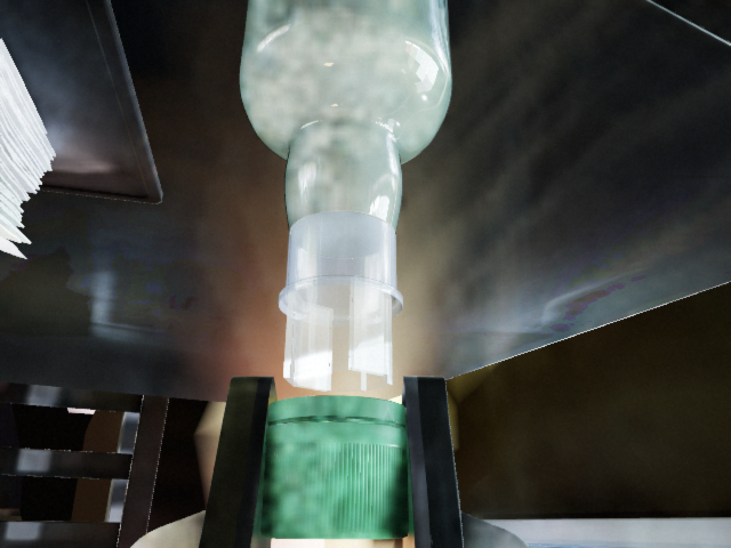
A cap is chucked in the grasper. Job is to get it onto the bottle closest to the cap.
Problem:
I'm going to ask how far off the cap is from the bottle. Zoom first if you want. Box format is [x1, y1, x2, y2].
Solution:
[220, 288, 480, 548]
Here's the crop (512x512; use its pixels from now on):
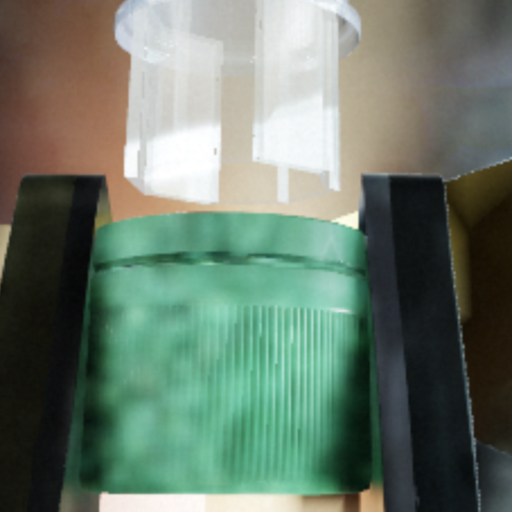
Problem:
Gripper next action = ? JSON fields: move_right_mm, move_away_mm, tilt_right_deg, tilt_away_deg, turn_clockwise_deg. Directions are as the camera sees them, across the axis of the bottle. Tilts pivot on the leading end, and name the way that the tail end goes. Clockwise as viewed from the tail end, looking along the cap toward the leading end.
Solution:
{"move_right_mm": 0.3, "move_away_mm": 2.7, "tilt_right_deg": 0, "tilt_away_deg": 0, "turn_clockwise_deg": 0}
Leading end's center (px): (230, 238)
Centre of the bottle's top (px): (234, 183)
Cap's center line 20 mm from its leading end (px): (224, 479)
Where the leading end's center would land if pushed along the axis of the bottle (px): (231, 177)
